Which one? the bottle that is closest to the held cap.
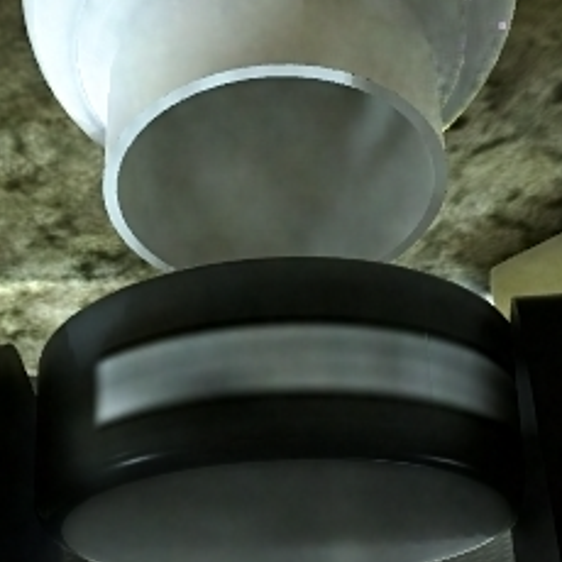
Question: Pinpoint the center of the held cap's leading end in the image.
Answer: (275, 372)
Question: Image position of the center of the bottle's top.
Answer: (274, 196)
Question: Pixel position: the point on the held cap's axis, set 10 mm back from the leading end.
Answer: (280, 482)
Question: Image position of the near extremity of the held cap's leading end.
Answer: (270, 252)
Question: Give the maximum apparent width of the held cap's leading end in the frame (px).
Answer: 478 px
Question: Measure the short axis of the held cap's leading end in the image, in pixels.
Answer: 198 px
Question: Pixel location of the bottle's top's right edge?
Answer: (448, 188)
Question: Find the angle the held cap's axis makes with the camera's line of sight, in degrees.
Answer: 66°
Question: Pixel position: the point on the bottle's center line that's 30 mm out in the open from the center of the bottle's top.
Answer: (284, 490)
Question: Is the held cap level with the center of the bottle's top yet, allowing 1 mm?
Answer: No
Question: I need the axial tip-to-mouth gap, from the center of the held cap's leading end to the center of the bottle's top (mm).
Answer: 18.1 mm
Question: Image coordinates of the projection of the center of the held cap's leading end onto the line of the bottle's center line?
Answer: (280, 362)
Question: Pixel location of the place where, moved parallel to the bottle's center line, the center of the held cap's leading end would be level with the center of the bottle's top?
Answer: (269, 207)
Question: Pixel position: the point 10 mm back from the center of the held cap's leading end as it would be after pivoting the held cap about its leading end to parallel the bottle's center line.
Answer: (278, 477)
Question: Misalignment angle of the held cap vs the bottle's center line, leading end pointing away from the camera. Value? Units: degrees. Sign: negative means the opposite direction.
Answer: -7
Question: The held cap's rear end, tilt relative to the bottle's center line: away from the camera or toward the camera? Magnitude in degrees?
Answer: Away, 7°
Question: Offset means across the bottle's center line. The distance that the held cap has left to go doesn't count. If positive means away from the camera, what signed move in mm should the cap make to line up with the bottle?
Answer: -1.6 mm
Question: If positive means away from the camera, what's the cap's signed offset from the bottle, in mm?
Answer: +1.6 mm
